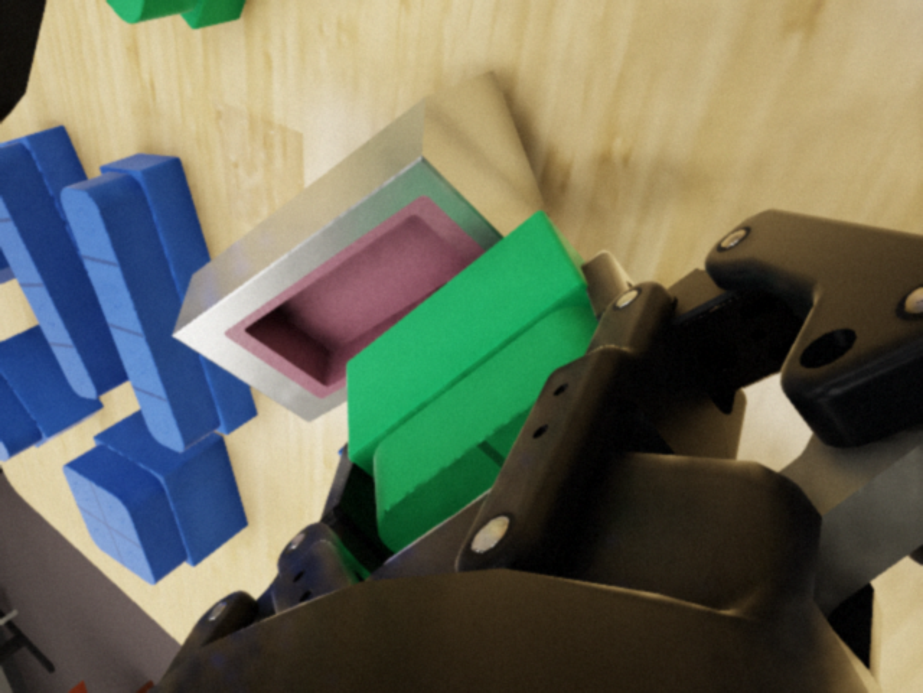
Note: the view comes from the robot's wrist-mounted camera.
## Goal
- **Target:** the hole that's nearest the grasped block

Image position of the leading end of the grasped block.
(478, 329)

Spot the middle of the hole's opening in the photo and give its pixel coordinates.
(366, 309)

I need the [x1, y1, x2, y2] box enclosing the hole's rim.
[242, 212, 496, 387]

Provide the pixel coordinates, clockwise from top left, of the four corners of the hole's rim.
(242, 330), (414, 212), (496, 288), (327, 387)

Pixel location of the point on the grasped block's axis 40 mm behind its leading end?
(506, 424)

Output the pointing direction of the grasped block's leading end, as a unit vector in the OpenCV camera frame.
[-0.13, -0.52, 0.84]

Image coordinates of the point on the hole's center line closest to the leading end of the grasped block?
(362, 344)

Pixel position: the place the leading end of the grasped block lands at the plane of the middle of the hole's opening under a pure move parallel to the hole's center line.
(477, 294)

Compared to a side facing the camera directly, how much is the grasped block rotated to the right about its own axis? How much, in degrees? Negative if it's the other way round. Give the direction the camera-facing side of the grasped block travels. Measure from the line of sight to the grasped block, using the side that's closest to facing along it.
-24

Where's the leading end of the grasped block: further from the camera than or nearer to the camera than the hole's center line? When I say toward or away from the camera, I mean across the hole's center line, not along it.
Nearer

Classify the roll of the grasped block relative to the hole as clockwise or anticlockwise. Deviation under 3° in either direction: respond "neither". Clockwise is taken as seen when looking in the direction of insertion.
neither

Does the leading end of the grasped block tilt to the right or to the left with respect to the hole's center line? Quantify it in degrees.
Left, 6°

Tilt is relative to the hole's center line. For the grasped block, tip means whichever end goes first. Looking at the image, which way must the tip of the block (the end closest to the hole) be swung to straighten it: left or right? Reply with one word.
right

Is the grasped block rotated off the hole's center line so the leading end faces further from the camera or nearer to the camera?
Further

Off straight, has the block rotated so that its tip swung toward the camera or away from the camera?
Away from the camera

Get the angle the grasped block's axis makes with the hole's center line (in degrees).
17°
